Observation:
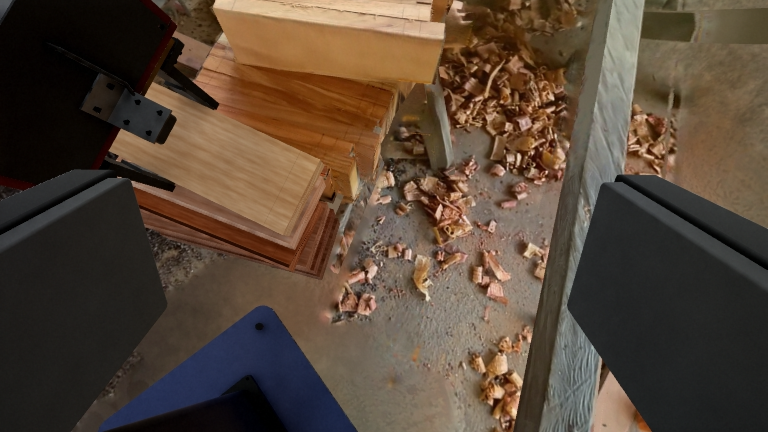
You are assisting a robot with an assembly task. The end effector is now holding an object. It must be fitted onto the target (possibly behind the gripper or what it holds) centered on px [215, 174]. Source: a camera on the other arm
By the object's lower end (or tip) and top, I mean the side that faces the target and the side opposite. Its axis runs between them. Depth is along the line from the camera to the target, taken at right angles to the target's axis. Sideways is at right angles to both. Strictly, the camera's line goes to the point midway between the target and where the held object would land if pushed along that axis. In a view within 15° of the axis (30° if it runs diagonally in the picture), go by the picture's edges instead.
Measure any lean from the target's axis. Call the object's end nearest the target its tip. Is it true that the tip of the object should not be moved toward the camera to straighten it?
No

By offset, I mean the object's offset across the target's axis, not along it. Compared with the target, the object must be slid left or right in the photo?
Left

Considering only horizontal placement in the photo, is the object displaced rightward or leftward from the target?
It's displaced rightward.

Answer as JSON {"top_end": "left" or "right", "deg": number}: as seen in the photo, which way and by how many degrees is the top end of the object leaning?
{"top_end": "left", "deg": 11}

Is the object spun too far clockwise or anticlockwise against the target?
clockwise

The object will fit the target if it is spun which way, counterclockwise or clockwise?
counterclockwise

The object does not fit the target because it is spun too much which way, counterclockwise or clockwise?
clockwise

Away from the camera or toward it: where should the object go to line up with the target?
Toward it

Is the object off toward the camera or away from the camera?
away from the camera
